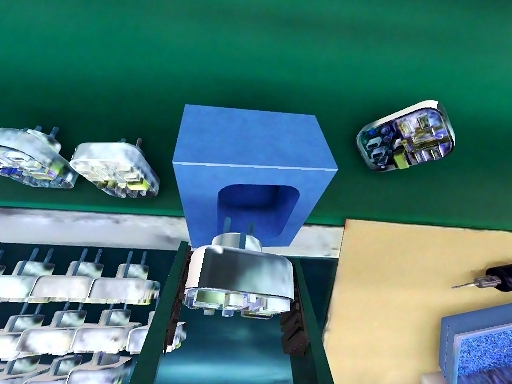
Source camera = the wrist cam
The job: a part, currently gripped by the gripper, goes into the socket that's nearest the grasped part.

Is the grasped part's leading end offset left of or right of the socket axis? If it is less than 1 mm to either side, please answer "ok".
left

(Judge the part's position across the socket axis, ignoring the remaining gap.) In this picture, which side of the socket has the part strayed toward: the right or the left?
It has strayed toward the left.

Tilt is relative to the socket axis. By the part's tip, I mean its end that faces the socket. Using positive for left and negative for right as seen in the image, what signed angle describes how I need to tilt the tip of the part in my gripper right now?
8°

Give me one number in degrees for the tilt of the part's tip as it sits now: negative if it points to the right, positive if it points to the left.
-8°

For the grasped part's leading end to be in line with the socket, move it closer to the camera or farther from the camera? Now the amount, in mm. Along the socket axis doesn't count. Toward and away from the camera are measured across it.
farther, 1 mm

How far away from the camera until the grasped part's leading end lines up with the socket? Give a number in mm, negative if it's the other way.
1

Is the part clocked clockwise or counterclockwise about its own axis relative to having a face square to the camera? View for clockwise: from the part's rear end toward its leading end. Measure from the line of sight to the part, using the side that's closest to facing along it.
clockwise

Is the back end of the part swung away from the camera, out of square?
Yes

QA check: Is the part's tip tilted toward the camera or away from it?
The tip is tilted 2° toward the camera.

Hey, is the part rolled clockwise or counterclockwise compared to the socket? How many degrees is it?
clockwise, 9 degrees

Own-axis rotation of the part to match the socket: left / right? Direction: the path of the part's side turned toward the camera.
left

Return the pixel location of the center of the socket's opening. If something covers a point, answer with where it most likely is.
(254, 217)

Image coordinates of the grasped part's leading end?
(240, 219)

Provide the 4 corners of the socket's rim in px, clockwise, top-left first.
(216, 183), (305, 185), (278, 239), (217, 240)

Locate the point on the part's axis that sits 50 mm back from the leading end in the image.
(232, 287)

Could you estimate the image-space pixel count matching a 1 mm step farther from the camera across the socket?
0.6

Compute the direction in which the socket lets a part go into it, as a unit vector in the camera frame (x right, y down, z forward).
[-0.08, -0.79, 0.61]

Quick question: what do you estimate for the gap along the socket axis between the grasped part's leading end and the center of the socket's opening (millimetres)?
2 mm

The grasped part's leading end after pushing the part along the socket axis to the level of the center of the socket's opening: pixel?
(240, 217)

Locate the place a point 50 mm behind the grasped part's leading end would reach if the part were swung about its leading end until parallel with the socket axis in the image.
(242, 287)
